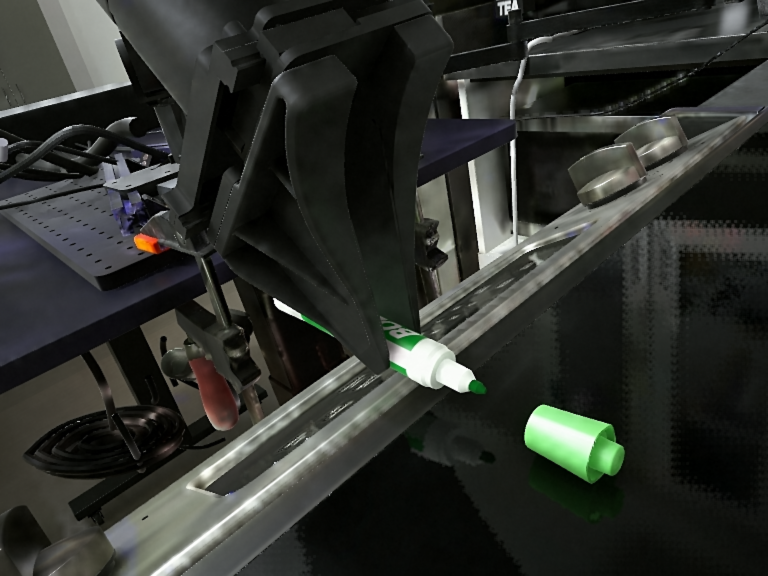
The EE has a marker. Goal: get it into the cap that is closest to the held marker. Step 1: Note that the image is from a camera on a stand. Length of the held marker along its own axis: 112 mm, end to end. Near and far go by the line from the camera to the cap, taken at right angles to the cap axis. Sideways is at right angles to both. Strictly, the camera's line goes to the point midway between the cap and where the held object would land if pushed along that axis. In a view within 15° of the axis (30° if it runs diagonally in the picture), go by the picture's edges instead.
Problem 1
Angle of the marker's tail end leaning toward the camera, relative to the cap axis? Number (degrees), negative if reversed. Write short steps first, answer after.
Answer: Leading end at x=485, y=391
30 mm back along its center line: x=421, y=359
If it were straight, that would be at x=424, y=366
The difference has a component of 6.4 px toward the camera
At about 1.58 px/mm, that's 6.4 / 1.58 = 4.1 mm
Its tail end leans asin(4.1 / 30) = 8° that way, so its leading end points away from the camera
Final answer: 8

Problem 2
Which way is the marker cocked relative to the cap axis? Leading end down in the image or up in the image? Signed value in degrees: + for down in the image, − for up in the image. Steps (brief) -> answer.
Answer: Leading end at x=485, y=391
30 mm back along its center line: x=421, y=359
If it were straight, that would be at x=424, y=366
The difference has a component of 5.4 px up in the image
At about 2.55 px/mm, that's 5.4 / 2.55 = 2.1 mm
Its tail end leans asin(2.1 / 30) = 4° that way, so its leading end points down in the image
Final answer: 4

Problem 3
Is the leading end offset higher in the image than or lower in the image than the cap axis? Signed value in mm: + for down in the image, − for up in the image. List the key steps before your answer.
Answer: Leading end at x=485, y=391, cap at x=537, y=426
Gap along the axis ≈ 19.7 mm
Pushed straight in, it lands at x=533, y=411
Its miss has a component of 12.5 px up in the image
Scale that way ≈ 2.99 px/mm
Offset = 12.5 / 2.99 = 4.2 mm
Final answer: -4.2

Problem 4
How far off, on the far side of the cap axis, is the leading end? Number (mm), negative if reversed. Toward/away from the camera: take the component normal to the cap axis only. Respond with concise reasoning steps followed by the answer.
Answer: Leading end at x=485, y=391, cap at x=537, y=426
Gap along the axis ≈ 19.7 mm
Pushed straight in, it lands at x=533, y=411
Its miss has a component of 8.6 px toward the camera
Scale that way ≈ 1.37 px/mm
Offset = 8.6 / 1.37 = 6.3 mm
Final answer: -6.3

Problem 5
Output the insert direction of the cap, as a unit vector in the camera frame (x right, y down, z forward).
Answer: [0.68, 0.20, -0.70]

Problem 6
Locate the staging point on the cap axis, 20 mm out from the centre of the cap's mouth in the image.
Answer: x=489, y=405

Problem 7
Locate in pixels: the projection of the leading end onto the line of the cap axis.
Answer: x=490, y=406
